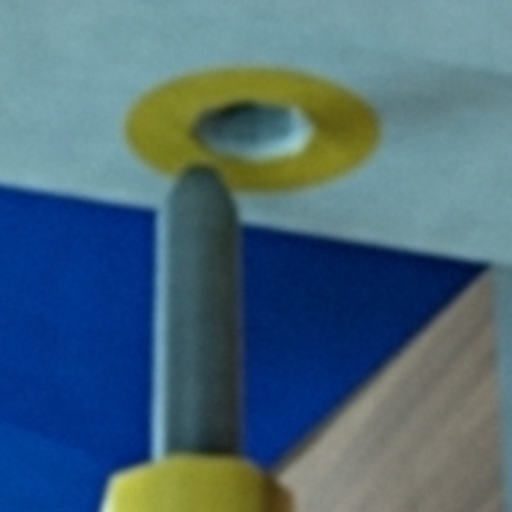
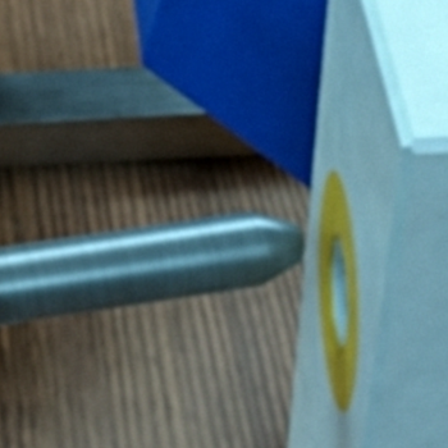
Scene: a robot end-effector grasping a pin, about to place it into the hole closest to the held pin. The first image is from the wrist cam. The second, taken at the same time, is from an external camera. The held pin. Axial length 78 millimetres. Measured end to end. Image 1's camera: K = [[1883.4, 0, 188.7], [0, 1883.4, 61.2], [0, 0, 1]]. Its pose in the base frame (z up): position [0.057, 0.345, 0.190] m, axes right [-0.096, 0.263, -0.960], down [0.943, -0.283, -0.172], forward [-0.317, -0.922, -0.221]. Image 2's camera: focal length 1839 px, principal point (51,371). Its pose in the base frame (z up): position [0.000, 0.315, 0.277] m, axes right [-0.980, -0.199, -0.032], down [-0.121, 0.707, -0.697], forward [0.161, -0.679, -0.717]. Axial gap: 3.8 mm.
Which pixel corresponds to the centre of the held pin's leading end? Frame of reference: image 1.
(199,173)
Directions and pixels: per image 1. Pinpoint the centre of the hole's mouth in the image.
(251,133)
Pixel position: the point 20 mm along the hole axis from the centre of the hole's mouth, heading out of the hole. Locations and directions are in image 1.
(249,316)
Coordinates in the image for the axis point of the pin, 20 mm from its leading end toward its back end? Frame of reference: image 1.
(199,343)
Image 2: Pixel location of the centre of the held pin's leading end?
(300,242)
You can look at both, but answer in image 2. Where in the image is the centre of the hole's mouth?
(337,291)
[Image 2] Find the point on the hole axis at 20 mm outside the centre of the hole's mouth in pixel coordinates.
(150,301)
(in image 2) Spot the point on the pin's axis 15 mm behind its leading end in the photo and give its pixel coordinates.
(163,262)
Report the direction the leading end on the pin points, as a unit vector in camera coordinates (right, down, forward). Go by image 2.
[0.98, -0.15, 0.13]
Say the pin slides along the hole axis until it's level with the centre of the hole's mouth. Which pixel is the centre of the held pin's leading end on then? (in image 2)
(336,241)
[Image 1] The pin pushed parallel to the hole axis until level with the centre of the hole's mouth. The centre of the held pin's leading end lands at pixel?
(200,140)
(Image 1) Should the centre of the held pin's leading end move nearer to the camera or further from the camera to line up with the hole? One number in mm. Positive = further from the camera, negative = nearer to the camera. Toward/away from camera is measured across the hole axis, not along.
-1.7
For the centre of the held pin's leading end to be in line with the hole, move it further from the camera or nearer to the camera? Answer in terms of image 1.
Nearer
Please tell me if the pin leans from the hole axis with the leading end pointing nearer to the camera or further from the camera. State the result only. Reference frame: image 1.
Further
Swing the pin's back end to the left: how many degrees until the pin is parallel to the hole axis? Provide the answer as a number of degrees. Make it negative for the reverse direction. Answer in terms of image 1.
1
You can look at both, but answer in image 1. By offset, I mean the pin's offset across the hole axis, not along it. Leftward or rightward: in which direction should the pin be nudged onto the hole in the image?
Rightward
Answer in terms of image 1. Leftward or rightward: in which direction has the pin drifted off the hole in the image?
Leftward
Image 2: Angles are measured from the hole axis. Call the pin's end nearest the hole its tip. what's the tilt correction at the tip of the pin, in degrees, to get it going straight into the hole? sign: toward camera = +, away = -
+7°
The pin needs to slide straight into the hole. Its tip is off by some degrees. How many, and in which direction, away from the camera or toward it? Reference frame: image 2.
7 degrees, away from the camera.
